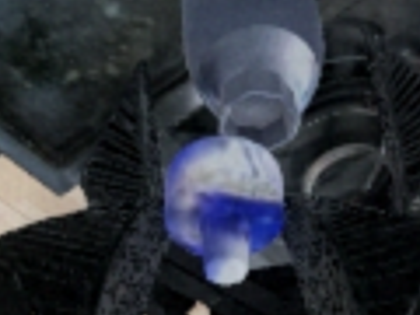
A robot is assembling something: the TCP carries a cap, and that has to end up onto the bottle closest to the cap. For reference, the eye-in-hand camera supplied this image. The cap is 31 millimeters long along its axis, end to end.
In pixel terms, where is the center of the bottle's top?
(258, 123)
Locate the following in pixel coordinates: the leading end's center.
(224, 180)
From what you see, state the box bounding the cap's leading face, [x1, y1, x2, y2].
[166, 134, 281, 220]
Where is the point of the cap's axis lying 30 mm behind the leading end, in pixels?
(226, 267)
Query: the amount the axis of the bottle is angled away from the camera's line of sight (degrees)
37°
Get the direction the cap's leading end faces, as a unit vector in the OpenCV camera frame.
[-0.04, -0.61, 0.79]
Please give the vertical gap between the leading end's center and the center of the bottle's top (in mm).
30.1 mm
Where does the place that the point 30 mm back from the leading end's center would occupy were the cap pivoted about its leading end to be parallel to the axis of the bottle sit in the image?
(228, 269)
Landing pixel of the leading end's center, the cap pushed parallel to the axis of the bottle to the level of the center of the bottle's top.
(221, 113)
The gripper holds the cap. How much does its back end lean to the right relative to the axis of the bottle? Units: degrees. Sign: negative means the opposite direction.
-1
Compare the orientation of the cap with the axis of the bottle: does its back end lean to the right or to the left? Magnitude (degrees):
Left, 1°
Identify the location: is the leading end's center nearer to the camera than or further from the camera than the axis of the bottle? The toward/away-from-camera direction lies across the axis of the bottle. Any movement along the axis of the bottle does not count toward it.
Nearer
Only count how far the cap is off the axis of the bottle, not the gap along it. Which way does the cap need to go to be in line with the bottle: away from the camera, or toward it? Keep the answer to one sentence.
It needs to go away from the camera.
